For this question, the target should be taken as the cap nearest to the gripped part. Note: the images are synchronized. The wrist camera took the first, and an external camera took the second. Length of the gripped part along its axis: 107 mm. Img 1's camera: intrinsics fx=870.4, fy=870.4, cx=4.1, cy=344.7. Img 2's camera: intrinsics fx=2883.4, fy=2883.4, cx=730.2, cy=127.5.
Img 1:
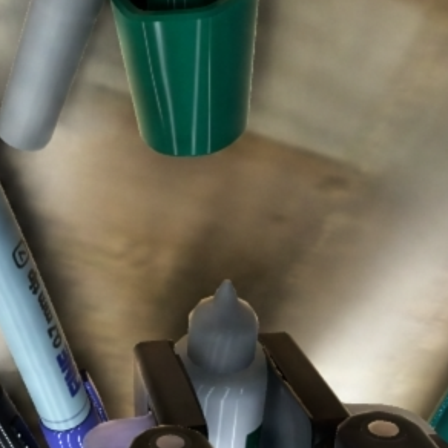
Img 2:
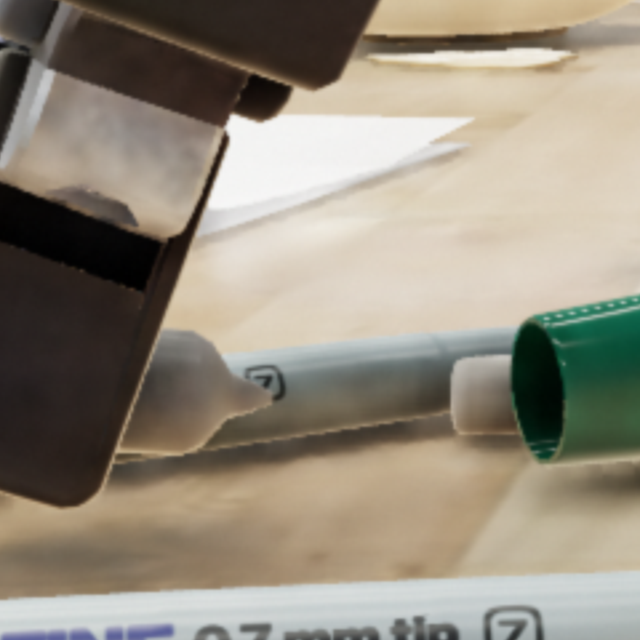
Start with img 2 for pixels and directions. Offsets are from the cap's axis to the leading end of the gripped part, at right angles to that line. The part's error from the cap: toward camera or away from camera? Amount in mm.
Toward camera, 4.3 mm.
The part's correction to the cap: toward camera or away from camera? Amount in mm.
Away from camera, 4.3 mm.
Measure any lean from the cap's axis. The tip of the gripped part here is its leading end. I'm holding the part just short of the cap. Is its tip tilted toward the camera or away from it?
Toward the camera.
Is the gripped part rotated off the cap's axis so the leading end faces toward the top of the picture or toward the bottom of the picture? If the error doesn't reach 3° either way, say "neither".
Down
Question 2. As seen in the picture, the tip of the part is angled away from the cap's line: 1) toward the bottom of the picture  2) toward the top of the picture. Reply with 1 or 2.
1
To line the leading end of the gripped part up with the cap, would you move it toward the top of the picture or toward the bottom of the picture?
Down
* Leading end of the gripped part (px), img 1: (227, 280)
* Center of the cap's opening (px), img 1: (192, 126)
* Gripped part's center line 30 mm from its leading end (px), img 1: (212, 416)
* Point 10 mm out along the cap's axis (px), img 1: (196, 181)
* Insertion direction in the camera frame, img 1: [-0.20, -0.68, -0.70]
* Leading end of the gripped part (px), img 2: (271, 398)
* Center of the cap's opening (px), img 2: (538, 390)
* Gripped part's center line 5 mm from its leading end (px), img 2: (220, 394)
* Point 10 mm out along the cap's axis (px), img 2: (445, 401)
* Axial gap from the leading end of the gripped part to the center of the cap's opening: 29.1 mm
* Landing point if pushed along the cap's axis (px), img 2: (551, 368)
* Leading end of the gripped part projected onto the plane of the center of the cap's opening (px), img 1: (222, 132)
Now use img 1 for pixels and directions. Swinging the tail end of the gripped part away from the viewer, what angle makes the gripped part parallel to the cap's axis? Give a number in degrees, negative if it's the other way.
11
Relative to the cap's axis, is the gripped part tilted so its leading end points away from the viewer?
Yes
